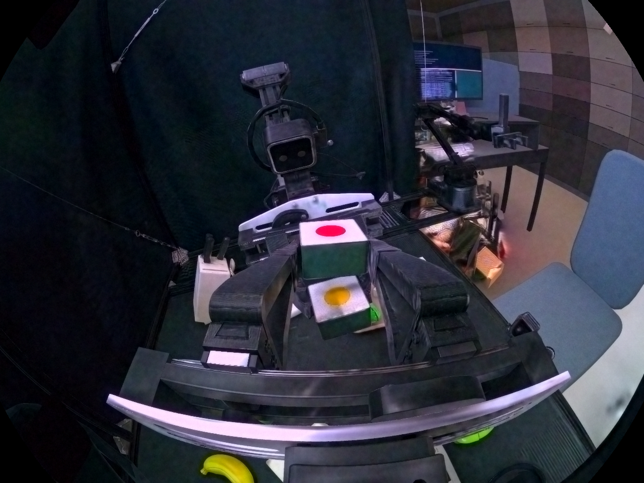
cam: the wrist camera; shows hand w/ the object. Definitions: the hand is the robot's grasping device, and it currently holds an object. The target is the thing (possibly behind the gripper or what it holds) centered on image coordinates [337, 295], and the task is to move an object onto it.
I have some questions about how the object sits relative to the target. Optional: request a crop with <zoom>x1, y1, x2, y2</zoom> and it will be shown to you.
<zoom>280, 210, 440, 370</zoom>
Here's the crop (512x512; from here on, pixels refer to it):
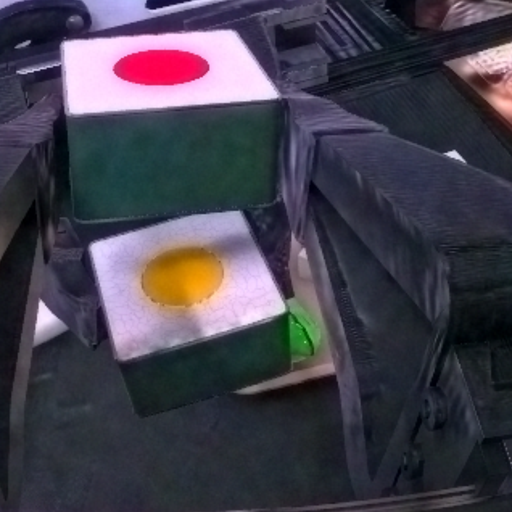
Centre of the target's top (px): [181, 275]
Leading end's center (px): [163, 167]
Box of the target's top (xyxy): [84, 198, 293, 364]
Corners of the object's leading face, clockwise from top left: [66, 133], [233, 120], [279, 208], [74, 227]
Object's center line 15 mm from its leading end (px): [162, 99]
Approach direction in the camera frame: [0.17, 0.82, 0.55]
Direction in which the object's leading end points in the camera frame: [0.03, 0.91, 0.41]
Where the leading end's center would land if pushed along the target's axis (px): [181, 263]
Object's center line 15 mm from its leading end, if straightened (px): [151, 107]
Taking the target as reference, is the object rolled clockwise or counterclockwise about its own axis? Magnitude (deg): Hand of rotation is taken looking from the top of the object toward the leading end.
5° clockwise
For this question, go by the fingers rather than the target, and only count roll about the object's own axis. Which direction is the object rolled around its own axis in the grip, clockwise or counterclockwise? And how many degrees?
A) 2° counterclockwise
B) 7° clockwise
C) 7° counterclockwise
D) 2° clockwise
C
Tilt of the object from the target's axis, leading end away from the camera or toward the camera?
Toward
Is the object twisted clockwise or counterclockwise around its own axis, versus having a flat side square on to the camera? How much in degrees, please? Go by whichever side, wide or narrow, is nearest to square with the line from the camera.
8° counterclockwise
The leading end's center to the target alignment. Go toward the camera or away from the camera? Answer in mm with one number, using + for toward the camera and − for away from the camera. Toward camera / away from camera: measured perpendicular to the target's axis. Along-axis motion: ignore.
3.6
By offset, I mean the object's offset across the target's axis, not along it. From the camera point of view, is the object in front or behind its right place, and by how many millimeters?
Behind, 3.6 mm
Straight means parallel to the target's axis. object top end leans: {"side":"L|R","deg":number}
{"side":"R","deg":9}
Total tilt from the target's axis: 13°
